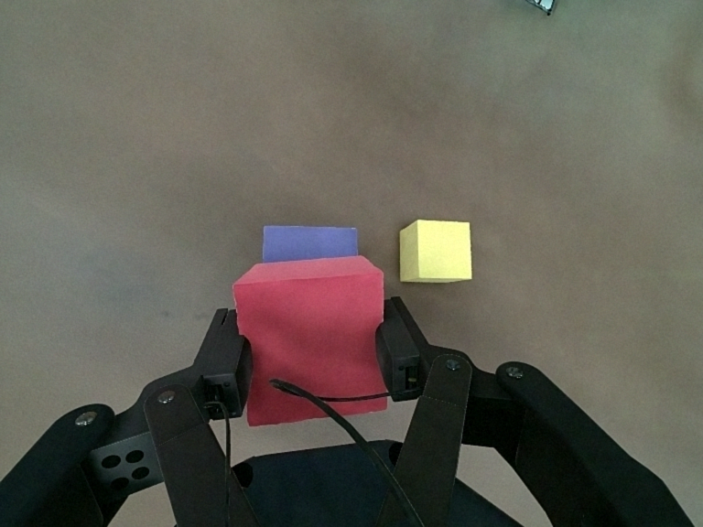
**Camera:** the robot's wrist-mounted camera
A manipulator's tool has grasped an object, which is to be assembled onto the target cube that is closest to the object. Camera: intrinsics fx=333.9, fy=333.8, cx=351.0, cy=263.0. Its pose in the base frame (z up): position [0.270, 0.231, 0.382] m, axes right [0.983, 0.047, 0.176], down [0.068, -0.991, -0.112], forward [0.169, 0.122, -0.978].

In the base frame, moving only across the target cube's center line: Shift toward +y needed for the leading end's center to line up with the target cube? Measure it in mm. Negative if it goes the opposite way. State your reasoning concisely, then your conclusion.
Move to the right ≈ -1.3 mm, along [1.00, 0.05, 0.00]
Move toward the bottom of the picture ≈ -21.5 mm, along [0.05, -1.00, 0.00]
y: -1.3 × 0.05 + -21.5 × -1.0 = 21.4 mm
Answer: 21.4
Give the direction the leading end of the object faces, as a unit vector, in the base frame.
[0.03, 0.28, -0.96]
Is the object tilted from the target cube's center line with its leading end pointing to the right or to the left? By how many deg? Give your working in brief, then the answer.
Leading end at (313, 309)
50 mm back along its center line: (315, 343)
If it were straight, that would be at (321, 311)
The difference has a component of 5.3 px to the left
At about 2.31 px/mm, that's 5.3 / 2.31 = 2.3 mm
Its upper end leans asin(2.3 / 50) = 3° that way, so its leading end points to the right
Answer: Right, 3 degrees
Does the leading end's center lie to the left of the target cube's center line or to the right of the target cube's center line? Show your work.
Leading end at (313, 309), target cube at (310, 273)
Gap along the axis ≈ 10.2 mm
Pushed straight on, it lands at (312, 308)
Its miss has a component of 2.1 px to the right
Scale that way ≈ 1.64 px/mm
Offset = 2.1 / 1.64 = 1.3 mm
Answer: Right
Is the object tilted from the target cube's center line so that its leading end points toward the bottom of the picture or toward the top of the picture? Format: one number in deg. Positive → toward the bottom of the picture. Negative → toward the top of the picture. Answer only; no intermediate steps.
-16
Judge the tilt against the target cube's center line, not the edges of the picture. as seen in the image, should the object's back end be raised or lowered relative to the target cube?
it should be raised.
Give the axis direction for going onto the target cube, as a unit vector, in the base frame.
[0.00, 0.00, -1.00]
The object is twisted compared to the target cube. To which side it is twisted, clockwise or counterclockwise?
Counterclockwise
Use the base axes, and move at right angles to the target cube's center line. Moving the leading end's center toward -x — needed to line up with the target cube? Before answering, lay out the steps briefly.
Move to the right ≈ -1.3 mm, along [1.00, 0.05, 0.00]
Move toward the bottom of the picture ≈ -21.5 mm, along [0.05, -1.00, 0.00]
x: -1.3 × 1.0 + -21.5 × 0.05 = -2.4 mm
Answer: Yes
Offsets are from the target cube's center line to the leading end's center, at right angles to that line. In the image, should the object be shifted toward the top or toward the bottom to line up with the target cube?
Toward the top
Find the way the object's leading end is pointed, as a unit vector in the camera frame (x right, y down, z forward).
[-0.12, -0.16, 0.98]
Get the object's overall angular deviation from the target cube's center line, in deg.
16 degrees
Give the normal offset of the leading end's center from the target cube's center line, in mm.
21.5 mm
